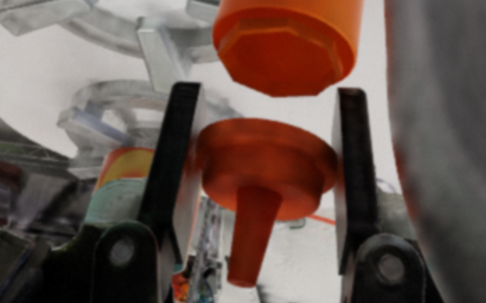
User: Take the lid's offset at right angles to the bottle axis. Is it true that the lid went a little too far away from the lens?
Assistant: Yes
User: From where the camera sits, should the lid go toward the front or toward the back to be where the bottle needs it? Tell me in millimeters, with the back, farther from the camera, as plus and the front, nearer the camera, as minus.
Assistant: -18.2 mm
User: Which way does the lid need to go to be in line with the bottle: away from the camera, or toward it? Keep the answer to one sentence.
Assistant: It needs to go toward the camera.
